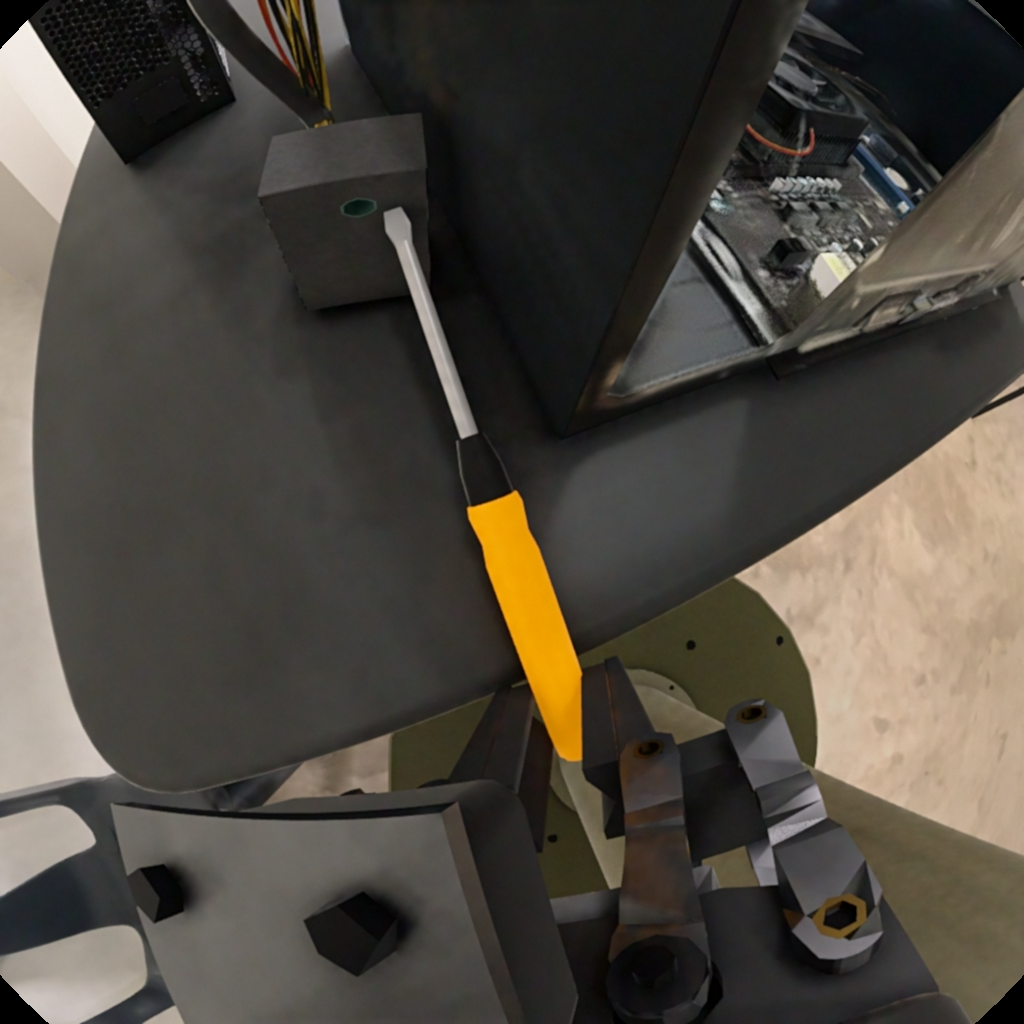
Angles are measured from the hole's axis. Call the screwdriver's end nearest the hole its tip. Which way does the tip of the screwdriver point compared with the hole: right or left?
Left

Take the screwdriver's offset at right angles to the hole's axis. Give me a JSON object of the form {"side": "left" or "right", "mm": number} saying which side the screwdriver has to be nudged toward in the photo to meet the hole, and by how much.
{"side": "left", "mm": 10}

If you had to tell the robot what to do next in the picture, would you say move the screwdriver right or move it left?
I'd say move it left.

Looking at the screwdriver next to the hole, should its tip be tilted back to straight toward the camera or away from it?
Its tip should be tilted back away from the camera.

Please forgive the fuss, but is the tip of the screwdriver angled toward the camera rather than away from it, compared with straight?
Yes

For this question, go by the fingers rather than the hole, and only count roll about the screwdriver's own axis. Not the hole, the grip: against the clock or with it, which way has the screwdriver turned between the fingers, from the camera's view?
with

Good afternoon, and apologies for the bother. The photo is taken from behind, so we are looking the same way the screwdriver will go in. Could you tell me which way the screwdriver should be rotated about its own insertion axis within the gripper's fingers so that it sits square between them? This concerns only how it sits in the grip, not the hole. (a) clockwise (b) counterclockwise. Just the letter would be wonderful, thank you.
b
